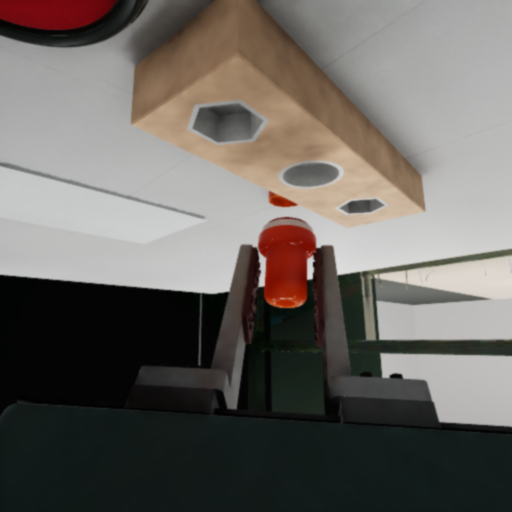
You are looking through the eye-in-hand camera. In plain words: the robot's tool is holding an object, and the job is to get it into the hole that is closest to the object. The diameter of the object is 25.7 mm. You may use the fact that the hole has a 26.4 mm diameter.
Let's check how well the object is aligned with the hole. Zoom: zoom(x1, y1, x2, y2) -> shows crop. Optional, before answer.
zoom(160, 150, 400, 390)
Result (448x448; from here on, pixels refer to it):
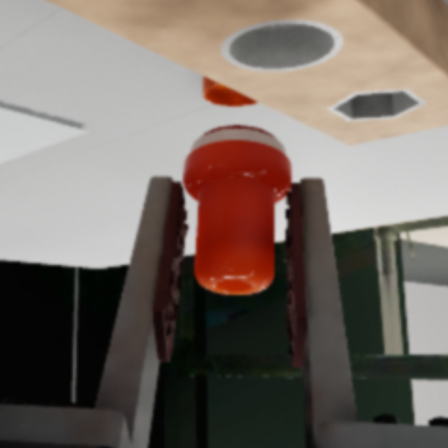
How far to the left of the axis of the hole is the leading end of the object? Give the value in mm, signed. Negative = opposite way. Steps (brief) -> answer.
Leading end at x=238, y=146, hole at x=281, y=47
Gap along the axis ≈ 26.6 mm
Pushed straight in, it lands at x=235, y=45
Its miss has a component of 45.9 px to the left
Scale that way ≈ 4.0 px/mm
Offset = 45.9 / 4.0 = 11.5 mm
Answer: 11.5
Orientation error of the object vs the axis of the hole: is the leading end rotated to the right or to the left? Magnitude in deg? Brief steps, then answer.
Leading end at x=238, y=146
30 mm back along its center line: x=234, y=263
If it were straight, that would be at x=241, y=270
The difference has a component of 5.7 px to the left
At about 4.39 px/mm, that's 5.7 / 4.39 = 1.3 mm
Its back end leans asin(1.3 / 30) = 2° that way, so its leading end points to the right
Answer: 2° right
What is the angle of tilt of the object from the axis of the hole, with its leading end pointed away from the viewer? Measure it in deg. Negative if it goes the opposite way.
13
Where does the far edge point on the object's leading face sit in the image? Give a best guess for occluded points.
x=239, y=167
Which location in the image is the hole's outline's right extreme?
x=334, y=44
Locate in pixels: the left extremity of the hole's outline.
x=229, y=51
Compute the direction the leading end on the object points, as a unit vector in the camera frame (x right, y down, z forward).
[0.06, -0.90, 0.42]
